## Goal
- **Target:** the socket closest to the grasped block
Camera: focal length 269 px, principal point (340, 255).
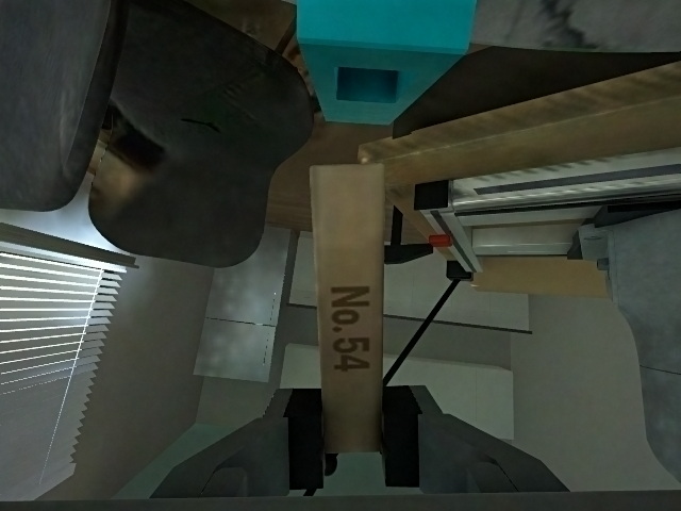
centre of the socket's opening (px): (370, 88)
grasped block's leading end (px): (345, 167)
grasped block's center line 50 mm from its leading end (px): (349, 348)
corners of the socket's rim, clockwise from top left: (333, 66), (420, 72), (394, 103), (336, 99)
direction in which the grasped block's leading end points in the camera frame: [-0.03, -0.97, -0.25]
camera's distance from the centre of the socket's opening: 7.5 cm
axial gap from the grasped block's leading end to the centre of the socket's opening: 18.0 mm
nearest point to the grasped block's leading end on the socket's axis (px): (363, 168)

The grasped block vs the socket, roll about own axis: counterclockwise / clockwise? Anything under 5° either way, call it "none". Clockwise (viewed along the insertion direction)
none

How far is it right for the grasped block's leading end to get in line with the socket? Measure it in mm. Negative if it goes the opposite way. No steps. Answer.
4.5

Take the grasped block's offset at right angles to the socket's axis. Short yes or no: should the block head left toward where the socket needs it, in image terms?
No

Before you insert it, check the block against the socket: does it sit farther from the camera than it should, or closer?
Closer

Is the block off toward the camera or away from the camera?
toward the camera

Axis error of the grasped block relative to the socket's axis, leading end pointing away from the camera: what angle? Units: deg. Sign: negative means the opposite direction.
2.9

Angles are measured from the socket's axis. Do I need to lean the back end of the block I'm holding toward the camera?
No.

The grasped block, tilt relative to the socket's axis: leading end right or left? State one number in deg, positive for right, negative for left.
-5.2

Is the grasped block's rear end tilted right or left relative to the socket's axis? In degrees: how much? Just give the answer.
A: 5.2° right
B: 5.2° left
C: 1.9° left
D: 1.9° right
A

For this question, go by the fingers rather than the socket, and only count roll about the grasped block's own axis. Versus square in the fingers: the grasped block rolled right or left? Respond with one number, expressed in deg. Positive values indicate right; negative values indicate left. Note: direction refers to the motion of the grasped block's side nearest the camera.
0.7
